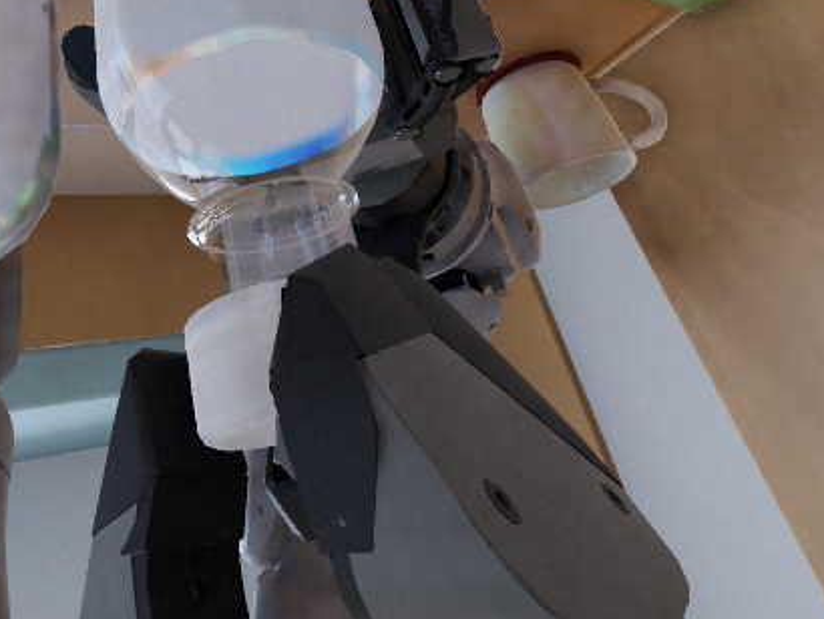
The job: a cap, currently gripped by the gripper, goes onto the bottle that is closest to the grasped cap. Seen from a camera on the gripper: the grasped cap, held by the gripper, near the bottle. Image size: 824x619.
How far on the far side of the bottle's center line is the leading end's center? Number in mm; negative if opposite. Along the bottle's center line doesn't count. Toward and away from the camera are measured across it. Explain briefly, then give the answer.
Leading end at (273, 312), bottle at (298, 288)
Gap along the axis ≈ 3.8 mm
Pushed straight on, it lands at (268, 289)
Its miss has a component of 5.6 px nearer to the camera
Scale that way ≈ 1.58 px/mm
Offset = 5.6 / 1.58 = 3.5 mm
Final answer: -3.5
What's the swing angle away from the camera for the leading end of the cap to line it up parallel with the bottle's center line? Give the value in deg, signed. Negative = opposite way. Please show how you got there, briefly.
Leading end at (273, 312)
10 mm back along its center line: (284, 375)
If it were straight, that would be at (285, 375)
The difference has a component of 0.7 px nearer to the camera
At about 1.09 px/mm, that's 0.7 / 1.09 = 0.6 mm
Its tail end leans asin(0.6 / 10) = 3° that way, so its leading end points further from the camera
Final answer: -3
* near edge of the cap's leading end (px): (265, 282)
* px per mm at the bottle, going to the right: 5.7
